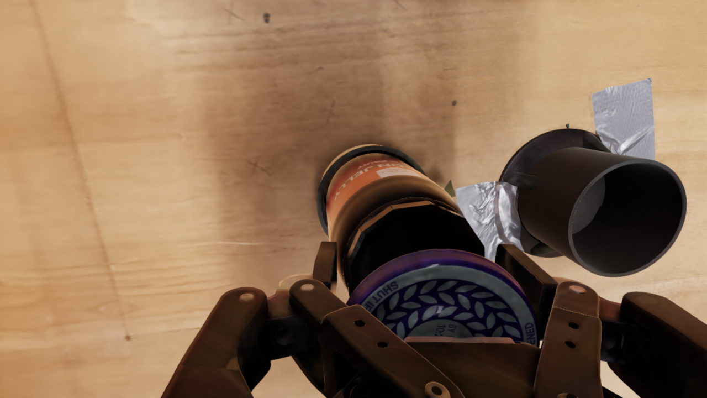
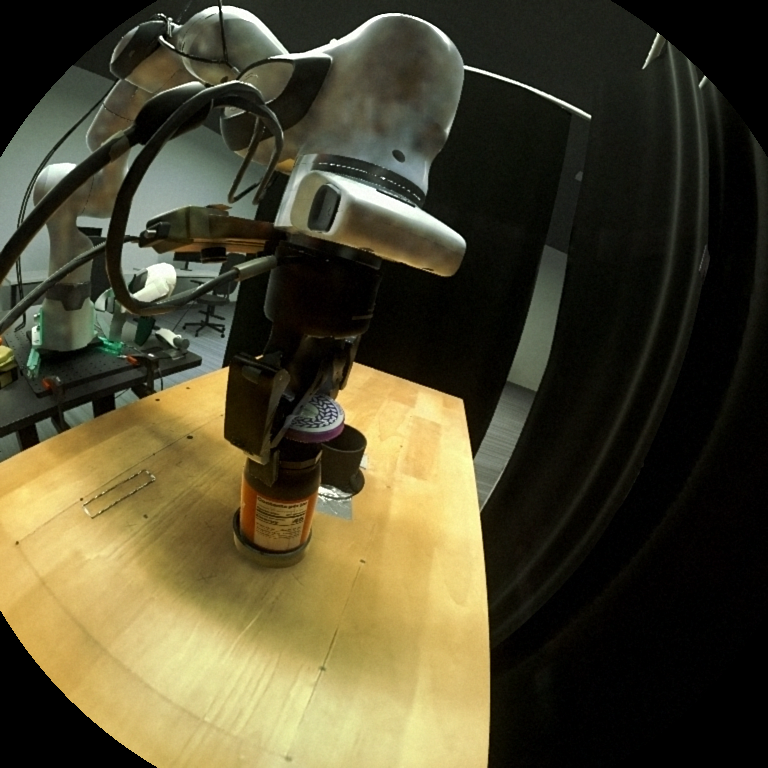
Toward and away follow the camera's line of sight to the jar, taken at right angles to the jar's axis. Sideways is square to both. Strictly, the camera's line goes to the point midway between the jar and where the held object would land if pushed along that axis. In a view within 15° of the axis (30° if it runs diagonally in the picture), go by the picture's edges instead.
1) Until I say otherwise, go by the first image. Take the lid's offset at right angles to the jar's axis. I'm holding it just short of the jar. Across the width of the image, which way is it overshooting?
To the left.
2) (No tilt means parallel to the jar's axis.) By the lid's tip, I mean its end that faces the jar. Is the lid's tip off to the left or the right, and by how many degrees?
The right, 5.8°
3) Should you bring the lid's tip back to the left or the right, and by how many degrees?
The left, 5.8°
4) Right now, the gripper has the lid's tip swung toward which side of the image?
Right
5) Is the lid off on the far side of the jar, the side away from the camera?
Yes
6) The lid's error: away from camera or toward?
Away from the camera.
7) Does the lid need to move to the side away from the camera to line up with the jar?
No
